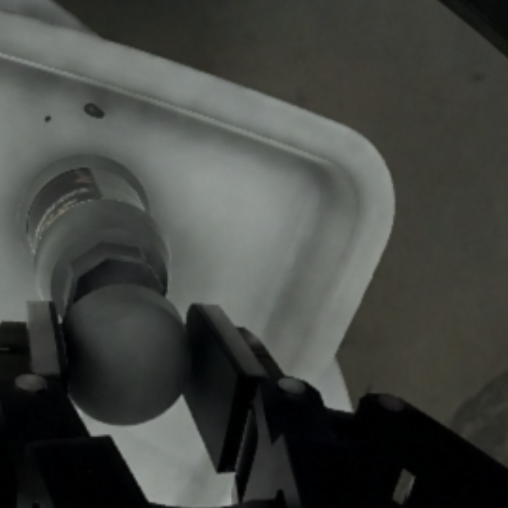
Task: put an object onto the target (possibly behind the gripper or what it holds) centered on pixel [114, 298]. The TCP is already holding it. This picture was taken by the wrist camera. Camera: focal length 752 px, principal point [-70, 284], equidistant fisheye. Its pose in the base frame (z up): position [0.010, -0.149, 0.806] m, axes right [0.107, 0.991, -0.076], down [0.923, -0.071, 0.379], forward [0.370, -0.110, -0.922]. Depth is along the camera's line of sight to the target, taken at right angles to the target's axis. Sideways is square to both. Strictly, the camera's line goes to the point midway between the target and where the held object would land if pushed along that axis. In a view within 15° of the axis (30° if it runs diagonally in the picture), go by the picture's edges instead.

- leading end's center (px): [121, 350]
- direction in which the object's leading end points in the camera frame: [0.07, -0.25, 0.97]
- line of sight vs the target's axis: 25°
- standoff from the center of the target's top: 21.6 mm
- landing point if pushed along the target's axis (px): [107, 311]
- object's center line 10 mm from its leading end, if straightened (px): [128, 372]
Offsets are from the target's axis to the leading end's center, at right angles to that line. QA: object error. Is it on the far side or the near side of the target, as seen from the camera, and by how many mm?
Far side, 2.6 mm
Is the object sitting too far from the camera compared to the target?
Yes
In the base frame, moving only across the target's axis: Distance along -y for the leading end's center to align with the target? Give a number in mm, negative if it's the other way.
-1.8
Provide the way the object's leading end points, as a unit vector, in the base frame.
[0.13, -0.02, -0.99]
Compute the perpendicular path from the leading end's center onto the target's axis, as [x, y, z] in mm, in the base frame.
[-3.2, 1.8, 0.0]
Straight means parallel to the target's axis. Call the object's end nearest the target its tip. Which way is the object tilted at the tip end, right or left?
Left
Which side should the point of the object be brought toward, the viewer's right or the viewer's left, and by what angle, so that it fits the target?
The viewer's right, 3°
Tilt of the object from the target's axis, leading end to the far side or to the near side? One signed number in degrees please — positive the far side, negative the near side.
7
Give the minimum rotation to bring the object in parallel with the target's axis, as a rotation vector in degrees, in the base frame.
[1, 8, 0]
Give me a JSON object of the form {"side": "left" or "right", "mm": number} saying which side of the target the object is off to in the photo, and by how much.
{"side": "left", "mm": 2.7}
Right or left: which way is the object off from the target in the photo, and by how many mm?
Left, 2.7 mm
